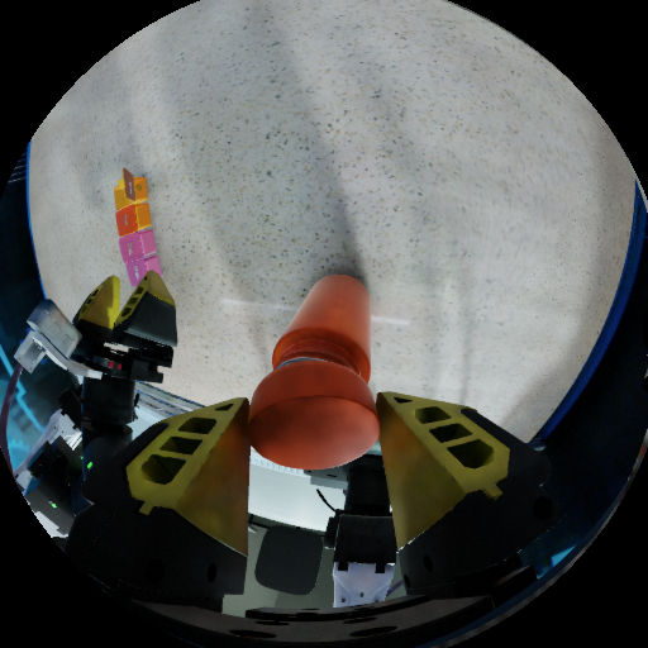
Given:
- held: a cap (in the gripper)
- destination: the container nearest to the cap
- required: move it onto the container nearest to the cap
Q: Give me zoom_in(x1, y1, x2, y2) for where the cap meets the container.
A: zoom_in(190, 320, 370, 500)
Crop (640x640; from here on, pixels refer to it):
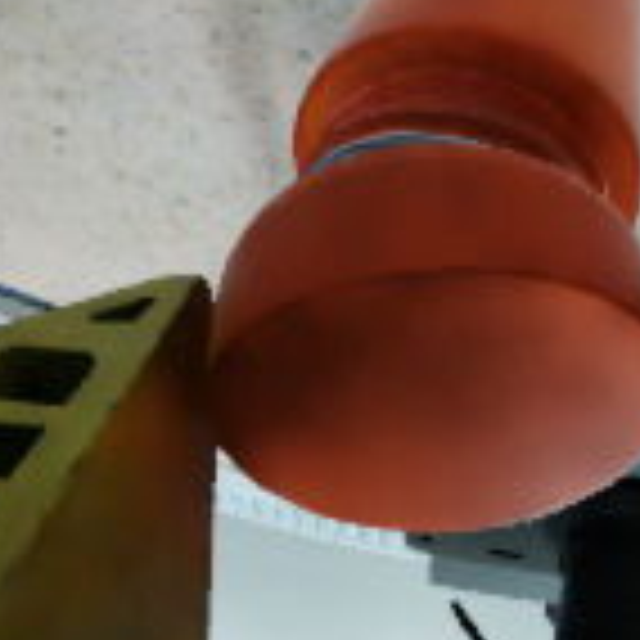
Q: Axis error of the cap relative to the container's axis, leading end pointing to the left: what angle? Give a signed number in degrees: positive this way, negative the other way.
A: 14.2
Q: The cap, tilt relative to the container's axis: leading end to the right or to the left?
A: Left
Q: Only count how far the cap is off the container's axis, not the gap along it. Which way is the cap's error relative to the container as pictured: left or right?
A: Right
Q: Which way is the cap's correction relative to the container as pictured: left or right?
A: Left
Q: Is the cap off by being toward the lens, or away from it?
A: Toward the lens, 2.7 mm.
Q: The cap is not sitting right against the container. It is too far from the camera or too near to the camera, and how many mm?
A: Too near to the camera, by 2.7 mm.
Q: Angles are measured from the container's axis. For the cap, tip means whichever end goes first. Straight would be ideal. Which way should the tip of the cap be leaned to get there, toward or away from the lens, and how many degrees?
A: Toward the lens, 3.4°
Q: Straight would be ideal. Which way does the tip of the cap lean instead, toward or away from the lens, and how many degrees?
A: Away from the lens, 3.4°
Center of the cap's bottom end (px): (436,305)
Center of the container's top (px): (437,265)
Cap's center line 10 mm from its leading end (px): (440,371)
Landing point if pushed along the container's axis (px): (450,255)
